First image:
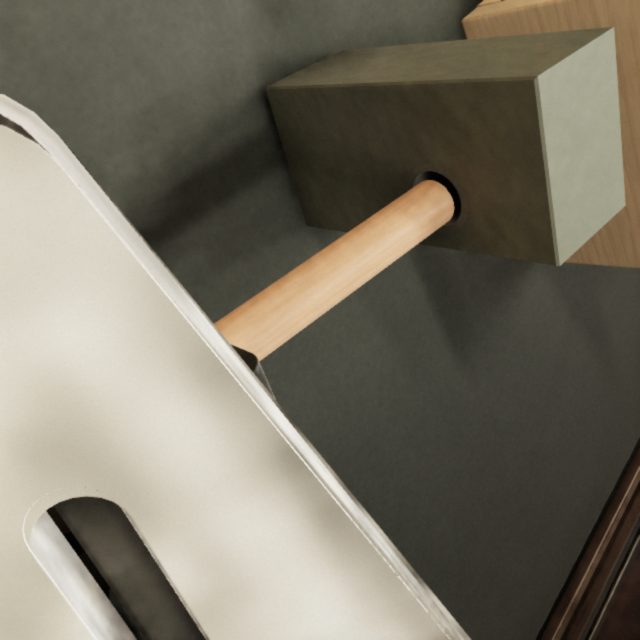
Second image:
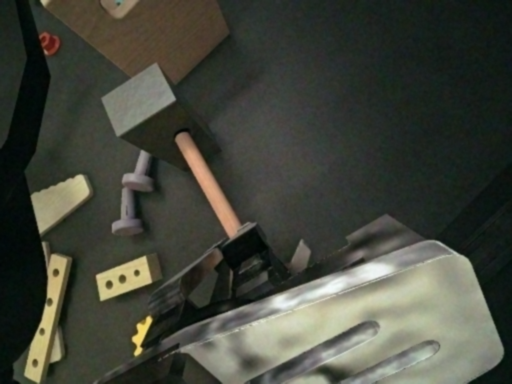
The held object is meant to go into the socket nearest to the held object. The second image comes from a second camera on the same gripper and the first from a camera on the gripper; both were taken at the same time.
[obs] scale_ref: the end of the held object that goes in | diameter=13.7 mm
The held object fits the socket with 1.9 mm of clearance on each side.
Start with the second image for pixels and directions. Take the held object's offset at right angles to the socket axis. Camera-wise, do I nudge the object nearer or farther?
farther
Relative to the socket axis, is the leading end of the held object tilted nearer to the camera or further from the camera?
Nearer
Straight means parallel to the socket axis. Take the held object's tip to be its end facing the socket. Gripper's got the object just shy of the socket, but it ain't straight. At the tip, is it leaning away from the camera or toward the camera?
Toward
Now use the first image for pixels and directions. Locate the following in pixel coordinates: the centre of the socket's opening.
(436,199)
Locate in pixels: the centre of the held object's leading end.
(438,199)
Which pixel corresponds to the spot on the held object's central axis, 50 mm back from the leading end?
(314,287)
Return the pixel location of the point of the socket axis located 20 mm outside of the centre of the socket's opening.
(393,229)
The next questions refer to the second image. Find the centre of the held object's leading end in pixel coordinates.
(181,136)
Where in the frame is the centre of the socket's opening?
(183,135)
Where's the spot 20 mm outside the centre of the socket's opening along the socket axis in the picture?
(192,153)
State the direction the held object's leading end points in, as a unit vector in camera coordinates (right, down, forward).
[-0.51, -0.84, 0.18]
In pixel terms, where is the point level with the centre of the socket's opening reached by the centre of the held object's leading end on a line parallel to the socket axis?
(181,134)
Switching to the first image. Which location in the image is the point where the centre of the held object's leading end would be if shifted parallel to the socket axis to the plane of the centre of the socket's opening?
(442,196)
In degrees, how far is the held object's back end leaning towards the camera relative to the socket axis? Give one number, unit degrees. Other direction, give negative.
-3
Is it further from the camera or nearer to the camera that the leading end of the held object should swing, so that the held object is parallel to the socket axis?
Further
